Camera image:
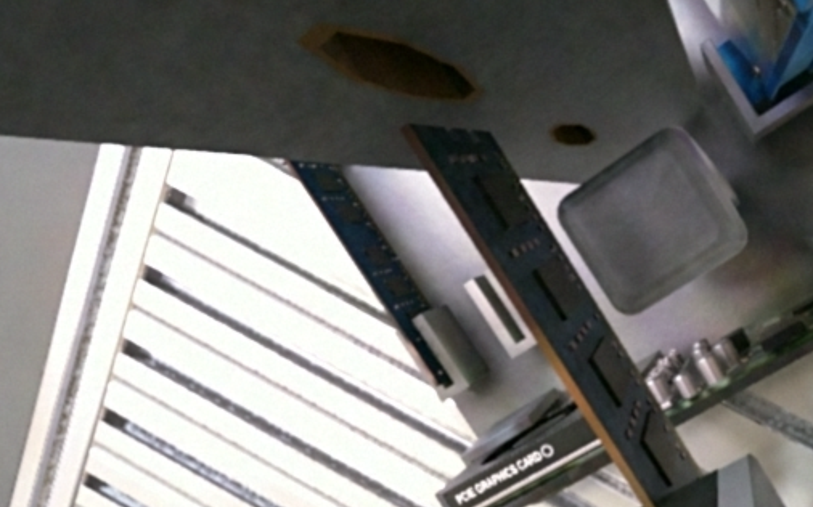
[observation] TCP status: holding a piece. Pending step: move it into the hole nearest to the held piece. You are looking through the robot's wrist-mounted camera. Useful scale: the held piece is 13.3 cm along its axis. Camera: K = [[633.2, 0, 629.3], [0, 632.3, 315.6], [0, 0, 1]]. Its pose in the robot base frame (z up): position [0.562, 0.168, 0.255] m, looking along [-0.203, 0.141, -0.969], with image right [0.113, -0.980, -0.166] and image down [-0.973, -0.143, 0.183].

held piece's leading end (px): (451, 130)
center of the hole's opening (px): (412, 73)
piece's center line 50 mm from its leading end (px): (631, 414)
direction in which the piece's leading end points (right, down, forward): [-0.52, -0.84, -0.15]
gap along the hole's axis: 3.6 mm
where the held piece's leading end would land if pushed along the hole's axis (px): (438, 109)
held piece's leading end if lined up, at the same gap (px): (429, 99)

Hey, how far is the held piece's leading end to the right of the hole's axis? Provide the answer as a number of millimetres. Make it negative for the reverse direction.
0.3

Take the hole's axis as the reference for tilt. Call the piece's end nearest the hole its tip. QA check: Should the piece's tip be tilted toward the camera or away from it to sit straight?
The tip should be tilted 5° away from the camera.

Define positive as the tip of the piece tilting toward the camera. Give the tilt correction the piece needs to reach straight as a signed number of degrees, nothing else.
-5

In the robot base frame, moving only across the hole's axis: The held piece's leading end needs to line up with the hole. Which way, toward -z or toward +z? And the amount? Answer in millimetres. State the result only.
+z, 13.6 mm

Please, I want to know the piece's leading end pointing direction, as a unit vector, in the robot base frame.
[0.79, 0.60, 0.08]

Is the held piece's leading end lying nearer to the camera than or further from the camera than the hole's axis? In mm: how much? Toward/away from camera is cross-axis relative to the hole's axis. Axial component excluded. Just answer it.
further, 14.2 mm

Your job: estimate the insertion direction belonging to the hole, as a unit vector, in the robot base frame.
[0.77, 0.63, 0.00]
